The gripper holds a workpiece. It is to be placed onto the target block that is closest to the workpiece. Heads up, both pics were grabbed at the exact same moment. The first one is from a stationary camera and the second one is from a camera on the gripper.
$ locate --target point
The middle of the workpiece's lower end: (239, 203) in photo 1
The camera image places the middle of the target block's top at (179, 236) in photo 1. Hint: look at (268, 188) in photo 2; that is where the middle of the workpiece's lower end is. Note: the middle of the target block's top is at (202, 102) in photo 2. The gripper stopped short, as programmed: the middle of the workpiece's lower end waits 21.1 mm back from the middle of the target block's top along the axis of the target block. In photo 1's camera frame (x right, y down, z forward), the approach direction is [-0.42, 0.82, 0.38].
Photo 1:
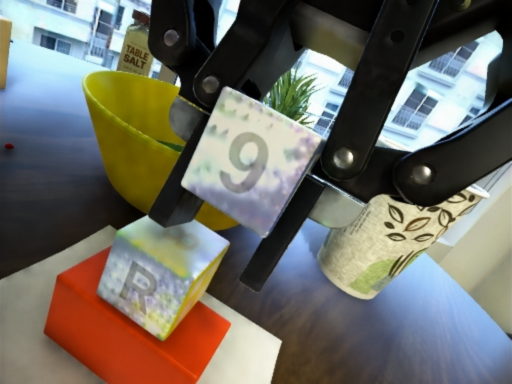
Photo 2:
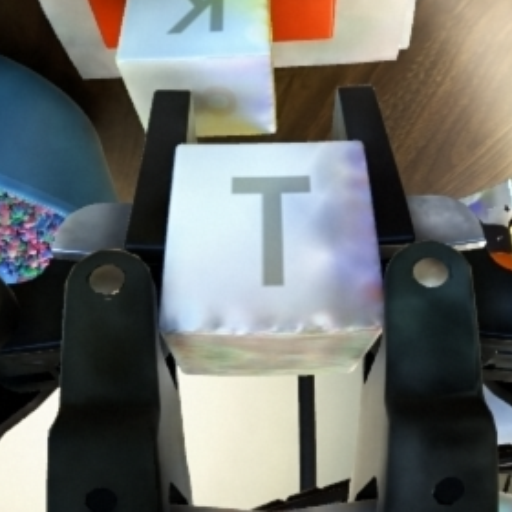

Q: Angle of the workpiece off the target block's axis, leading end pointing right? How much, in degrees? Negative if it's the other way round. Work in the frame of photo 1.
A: -2
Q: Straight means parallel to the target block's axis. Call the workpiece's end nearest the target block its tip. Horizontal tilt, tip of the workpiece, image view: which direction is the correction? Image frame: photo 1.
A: Right
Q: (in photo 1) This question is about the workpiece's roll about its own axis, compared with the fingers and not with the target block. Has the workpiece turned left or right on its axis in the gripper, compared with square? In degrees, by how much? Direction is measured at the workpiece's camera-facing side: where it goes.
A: left, 1°
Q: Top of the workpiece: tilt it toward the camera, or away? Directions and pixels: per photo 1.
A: Toward
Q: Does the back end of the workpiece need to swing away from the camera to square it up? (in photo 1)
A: No
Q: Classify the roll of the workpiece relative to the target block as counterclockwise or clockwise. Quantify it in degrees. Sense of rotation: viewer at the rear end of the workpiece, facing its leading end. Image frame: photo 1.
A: clockwise, 3°
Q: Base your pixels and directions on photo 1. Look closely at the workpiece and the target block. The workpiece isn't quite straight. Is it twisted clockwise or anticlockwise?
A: clockwise
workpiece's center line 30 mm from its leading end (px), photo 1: (283, 118)
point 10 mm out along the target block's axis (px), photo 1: (189, 213)
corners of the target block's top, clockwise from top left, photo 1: (115, 229), (169, 202), (232, 241), (193, 282)
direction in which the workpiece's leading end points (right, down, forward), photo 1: [-0.45, 0.85, 0.27]
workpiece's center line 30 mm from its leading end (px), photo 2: (270, 354)
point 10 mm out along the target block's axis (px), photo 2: (199, 145)
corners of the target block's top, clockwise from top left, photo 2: (113, 61), (272, 54), (277, 135), (146, 139)
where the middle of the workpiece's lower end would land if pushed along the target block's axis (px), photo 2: (265, 90)
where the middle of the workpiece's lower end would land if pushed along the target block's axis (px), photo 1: (215, 252)
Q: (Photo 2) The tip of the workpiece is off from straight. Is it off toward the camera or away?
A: away
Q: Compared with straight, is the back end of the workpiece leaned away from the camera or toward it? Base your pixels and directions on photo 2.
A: Toward the camera
